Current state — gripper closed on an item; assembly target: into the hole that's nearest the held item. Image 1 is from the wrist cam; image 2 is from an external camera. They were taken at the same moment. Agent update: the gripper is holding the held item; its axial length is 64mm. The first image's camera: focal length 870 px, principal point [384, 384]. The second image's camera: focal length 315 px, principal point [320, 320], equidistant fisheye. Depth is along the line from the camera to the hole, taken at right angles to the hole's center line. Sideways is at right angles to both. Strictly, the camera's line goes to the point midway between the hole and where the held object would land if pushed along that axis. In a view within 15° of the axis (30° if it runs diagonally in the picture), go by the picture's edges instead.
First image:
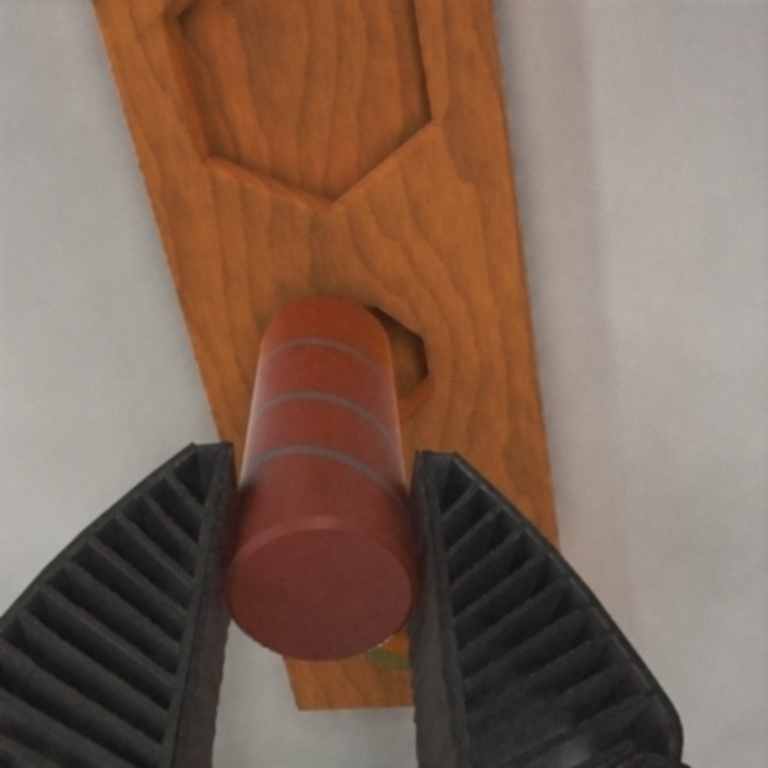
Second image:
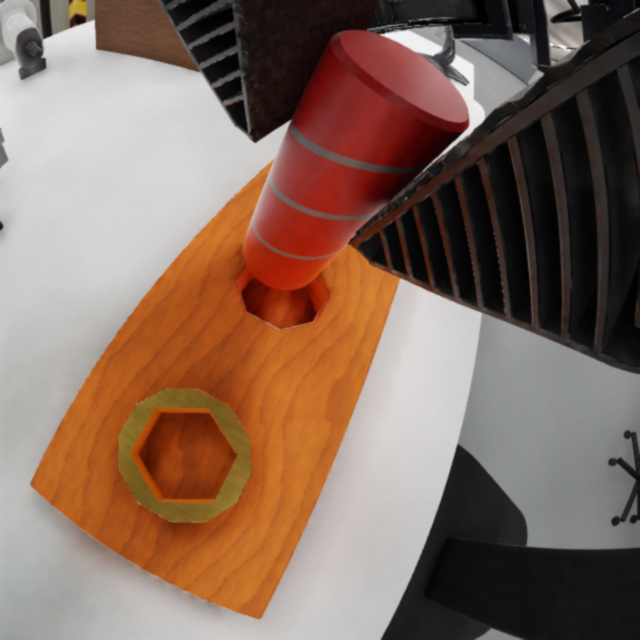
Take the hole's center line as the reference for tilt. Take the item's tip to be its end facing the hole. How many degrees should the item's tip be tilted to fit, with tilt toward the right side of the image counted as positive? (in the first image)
11.8°
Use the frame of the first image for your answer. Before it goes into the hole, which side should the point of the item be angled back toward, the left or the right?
It should be angled back toward the right.
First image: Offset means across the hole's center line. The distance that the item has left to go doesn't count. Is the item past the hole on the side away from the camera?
No
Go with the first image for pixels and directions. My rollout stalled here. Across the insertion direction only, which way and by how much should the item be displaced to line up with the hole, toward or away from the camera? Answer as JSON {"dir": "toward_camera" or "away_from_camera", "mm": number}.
{"dir": "away_from_camera", "mm": 2.9}
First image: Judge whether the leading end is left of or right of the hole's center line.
left
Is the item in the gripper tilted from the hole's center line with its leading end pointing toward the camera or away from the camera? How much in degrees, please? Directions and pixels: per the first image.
0.6 degrees toward
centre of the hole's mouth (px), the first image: [362, 373]
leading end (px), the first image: [325, 353]
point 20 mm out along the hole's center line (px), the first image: [344, 421]
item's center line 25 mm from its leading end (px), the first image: [324, 425]
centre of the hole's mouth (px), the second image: [284, 285]
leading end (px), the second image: [282, 253]
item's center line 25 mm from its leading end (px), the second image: [312, 206]
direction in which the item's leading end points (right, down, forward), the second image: [-0.37, 0.25, 0.89]
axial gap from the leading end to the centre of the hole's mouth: 4.4 mm
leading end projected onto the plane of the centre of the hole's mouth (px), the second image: [279, 262]
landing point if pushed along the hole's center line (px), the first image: [330, 344]
